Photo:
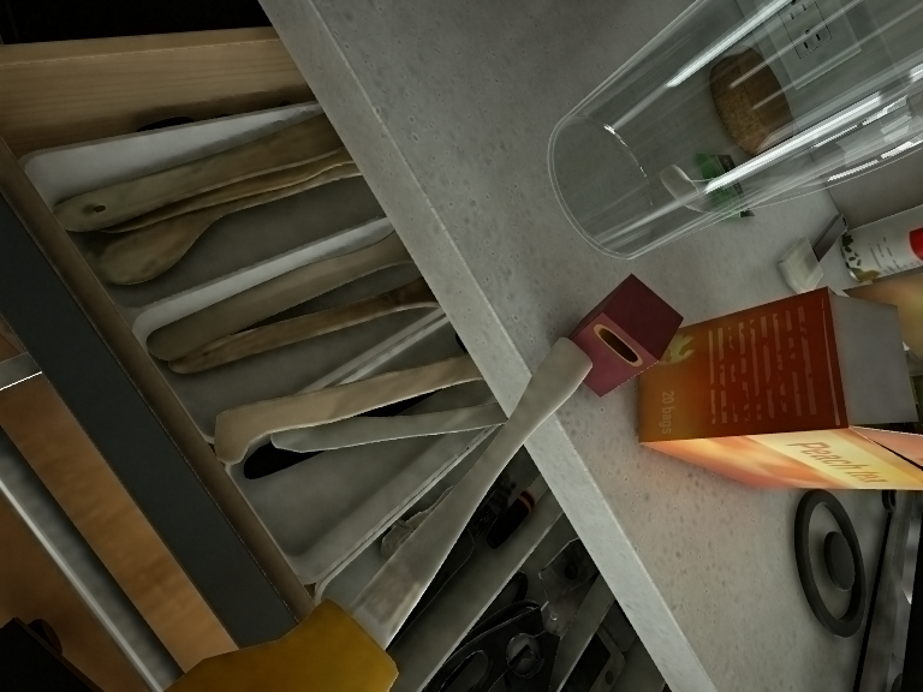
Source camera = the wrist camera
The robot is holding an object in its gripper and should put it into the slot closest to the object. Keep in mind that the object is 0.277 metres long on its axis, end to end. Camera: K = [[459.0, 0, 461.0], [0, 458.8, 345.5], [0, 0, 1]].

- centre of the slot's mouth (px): (617,345)
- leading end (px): (577,349)
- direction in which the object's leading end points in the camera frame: [0.56, -0.53, 0.64]
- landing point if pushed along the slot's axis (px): (582,343)
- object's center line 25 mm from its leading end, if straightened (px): (554,379)

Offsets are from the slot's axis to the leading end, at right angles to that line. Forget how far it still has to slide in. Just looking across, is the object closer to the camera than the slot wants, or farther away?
farther away

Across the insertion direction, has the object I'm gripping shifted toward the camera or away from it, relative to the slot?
It has shifted away from the camera.

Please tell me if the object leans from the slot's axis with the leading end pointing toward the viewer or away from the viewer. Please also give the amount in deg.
5.9° away
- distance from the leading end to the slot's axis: 20 mm
